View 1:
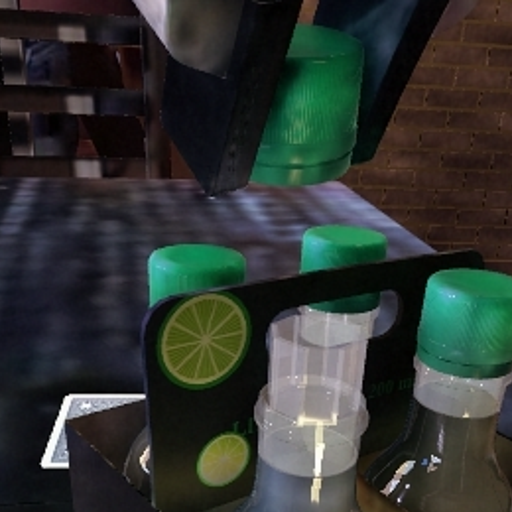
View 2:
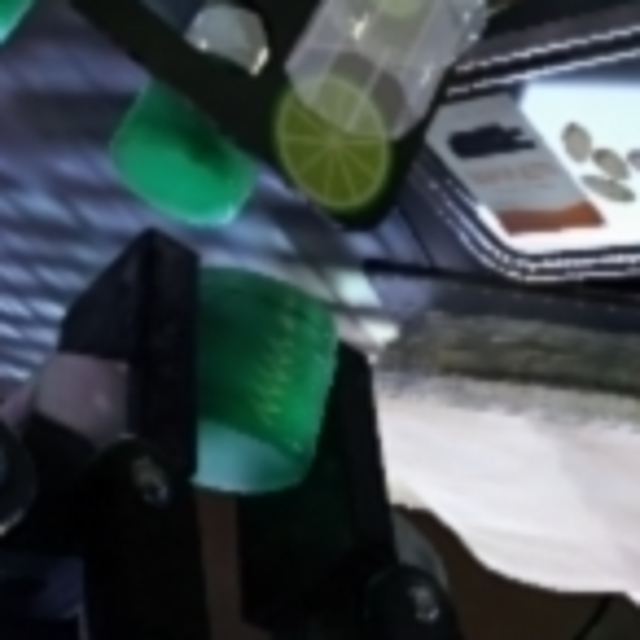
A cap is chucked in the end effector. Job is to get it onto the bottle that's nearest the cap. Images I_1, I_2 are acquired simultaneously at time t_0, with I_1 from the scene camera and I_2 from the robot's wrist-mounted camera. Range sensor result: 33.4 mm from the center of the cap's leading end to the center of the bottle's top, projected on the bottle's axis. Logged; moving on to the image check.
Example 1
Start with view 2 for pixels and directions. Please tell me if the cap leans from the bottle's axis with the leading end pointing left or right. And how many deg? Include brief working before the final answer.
Leading end at [245, 316]
20 mm back along its center line: [209, 451]
If it were straight, that would be at [179, 444]
The difference has a component of 30.2 px right
At about 7.89 px/mm, that's 30.2 / 7.89 = 3.8 mm
Its tail end leans asin(3.8 / 20) = 11° that way, so its leading end points left
Answer: 11 deg left

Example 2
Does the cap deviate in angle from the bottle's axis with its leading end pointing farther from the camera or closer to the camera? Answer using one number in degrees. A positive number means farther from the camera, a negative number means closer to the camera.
+7

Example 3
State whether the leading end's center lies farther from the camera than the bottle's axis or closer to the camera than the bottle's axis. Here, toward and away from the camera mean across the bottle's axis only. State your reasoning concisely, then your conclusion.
View 2: leading end at [245, 316], bottle at [352, 91]
View 1: leading end at [284, 159], bottle at [318, 331]
Let g be the gap along the axis, d the offset away from view 2's camera, and s the offset to the right in view 2
s ≈ 1.2 mm
In view 2 it looks 33.2 mm out along the axis: 0.83 g + 0.56 d = 33.2
In view 1 it looks -9.4 mm across the axis (right is positive): -0.9 d - 0.43 s = -9.4
Solving: g = 33.3 mm, d = 9.9 mm
Answer: Farther
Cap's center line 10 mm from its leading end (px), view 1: [287, 104]
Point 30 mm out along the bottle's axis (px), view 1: [331, 183]
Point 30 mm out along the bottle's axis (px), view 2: [262, 265]
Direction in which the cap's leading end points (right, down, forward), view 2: [0.20, -0.78, 0.59]
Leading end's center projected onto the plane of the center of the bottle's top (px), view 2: [342, 128]
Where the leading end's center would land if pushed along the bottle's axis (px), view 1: [275, 322]
